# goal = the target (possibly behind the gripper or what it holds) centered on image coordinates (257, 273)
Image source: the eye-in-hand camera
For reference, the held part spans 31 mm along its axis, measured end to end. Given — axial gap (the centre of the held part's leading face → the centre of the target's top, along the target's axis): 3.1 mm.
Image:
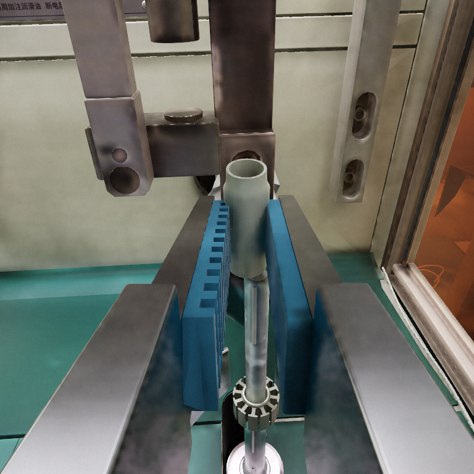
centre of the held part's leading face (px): (246, 264)
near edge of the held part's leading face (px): (246, 279)
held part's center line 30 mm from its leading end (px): (246, 170)
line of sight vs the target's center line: 50.1 degrees
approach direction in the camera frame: [0.02, 0.83, 0.56]
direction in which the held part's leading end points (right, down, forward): [0.02, 0.76, 0.65]
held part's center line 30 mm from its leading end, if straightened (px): (246, 163)
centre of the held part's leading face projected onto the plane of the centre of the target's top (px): (247, 273)
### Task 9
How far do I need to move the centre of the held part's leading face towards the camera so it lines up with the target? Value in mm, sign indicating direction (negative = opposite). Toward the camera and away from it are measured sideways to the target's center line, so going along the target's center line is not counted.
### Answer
0.1
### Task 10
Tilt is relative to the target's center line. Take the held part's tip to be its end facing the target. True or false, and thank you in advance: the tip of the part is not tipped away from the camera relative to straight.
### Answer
False
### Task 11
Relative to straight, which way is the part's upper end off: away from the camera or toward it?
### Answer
Its upper end is off toward the camera.
